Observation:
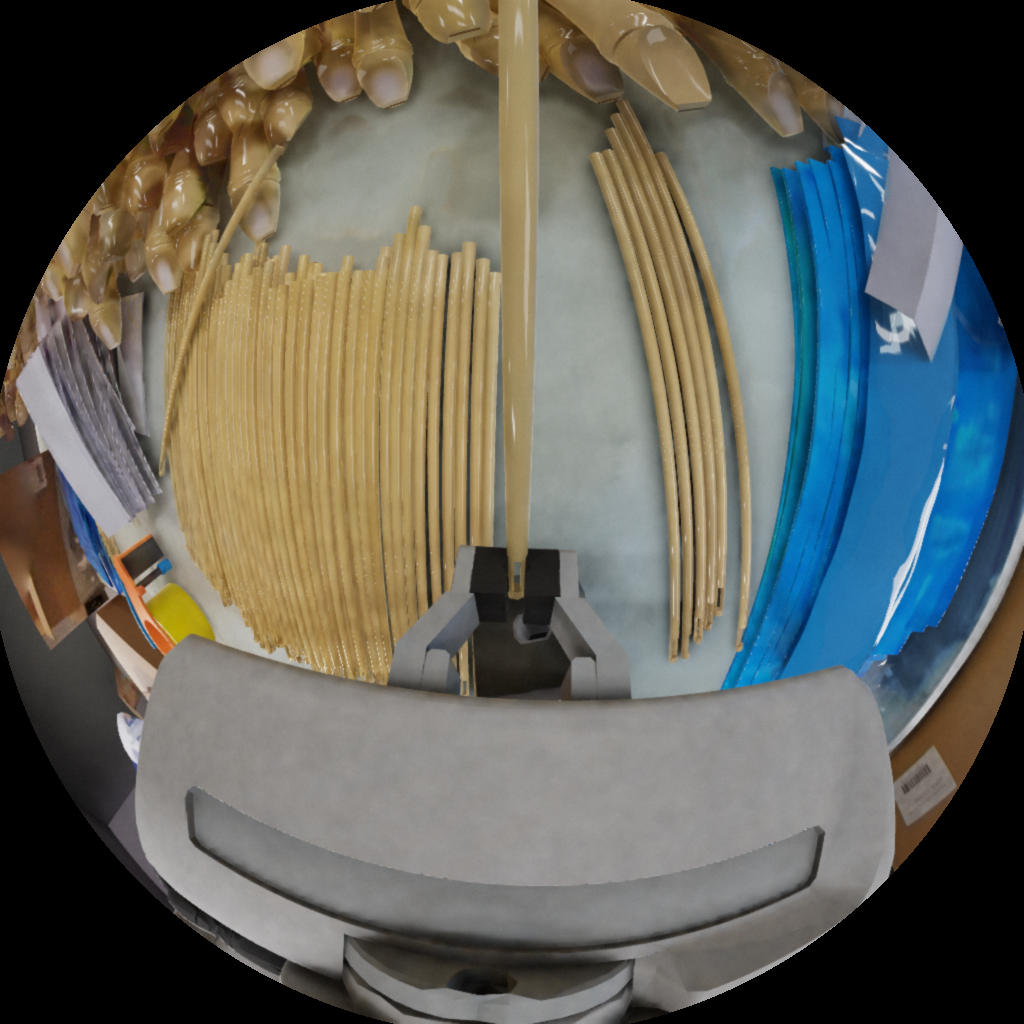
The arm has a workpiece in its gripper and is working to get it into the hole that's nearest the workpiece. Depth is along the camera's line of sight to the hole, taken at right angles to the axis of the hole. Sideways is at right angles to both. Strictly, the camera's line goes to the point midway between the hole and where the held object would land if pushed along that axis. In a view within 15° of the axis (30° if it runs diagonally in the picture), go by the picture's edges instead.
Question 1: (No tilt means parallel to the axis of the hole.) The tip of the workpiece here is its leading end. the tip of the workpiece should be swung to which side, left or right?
right
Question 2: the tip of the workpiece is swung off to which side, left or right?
left
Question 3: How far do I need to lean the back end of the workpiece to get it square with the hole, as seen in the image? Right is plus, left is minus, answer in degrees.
-15°
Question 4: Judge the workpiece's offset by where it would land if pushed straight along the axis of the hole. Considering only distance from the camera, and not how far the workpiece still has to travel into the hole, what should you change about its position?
Move it closer to the camera
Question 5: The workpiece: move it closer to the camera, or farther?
Closer
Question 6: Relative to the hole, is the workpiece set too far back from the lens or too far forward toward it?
Too far back from the lens, 6 mm.
